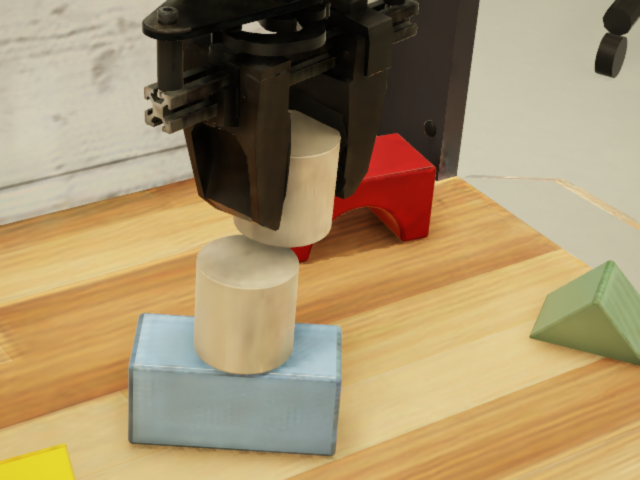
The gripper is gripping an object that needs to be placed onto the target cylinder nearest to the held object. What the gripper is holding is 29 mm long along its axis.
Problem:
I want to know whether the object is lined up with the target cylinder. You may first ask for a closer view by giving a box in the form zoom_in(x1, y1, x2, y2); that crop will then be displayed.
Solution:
zoom_in(80, 80, 390, 390)
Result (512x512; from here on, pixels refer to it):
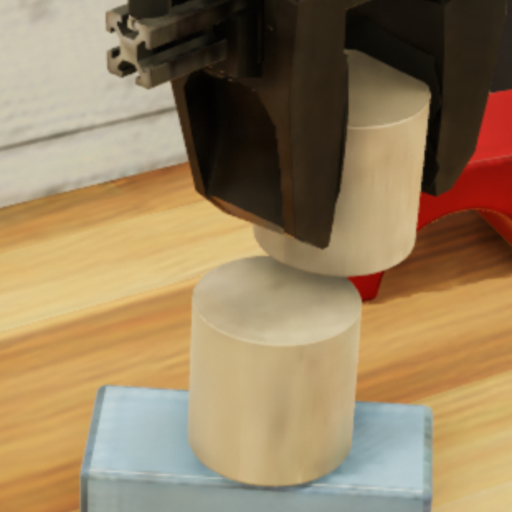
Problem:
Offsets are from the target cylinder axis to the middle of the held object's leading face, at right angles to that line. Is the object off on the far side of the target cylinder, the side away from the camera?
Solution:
Yes
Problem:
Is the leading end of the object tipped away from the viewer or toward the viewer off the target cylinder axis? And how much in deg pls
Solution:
away, 1 degree
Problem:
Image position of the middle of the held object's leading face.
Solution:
x=333, y=235
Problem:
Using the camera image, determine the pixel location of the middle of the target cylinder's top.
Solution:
x=277, y=297
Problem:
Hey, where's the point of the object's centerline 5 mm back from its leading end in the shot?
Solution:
x=336, y=210
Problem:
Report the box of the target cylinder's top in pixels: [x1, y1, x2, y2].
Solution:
[191, 253, 362, 342]
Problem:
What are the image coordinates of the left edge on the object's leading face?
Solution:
x=252, y=228
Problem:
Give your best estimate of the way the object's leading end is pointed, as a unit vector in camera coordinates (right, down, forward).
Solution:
[-0.09, 0.85, 0.52]
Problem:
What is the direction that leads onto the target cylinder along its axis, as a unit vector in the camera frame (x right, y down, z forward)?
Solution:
[-0.07, 0.86, 0.51]
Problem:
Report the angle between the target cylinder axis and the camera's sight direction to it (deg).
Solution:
58 degrees
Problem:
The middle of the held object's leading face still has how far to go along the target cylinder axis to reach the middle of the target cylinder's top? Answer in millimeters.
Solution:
2.4 mm
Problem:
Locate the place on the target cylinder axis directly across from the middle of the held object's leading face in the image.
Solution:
x=278, y=285
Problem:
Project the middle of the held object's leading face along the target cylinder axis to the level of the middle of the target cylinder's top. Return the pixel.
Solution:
x=333, y=246
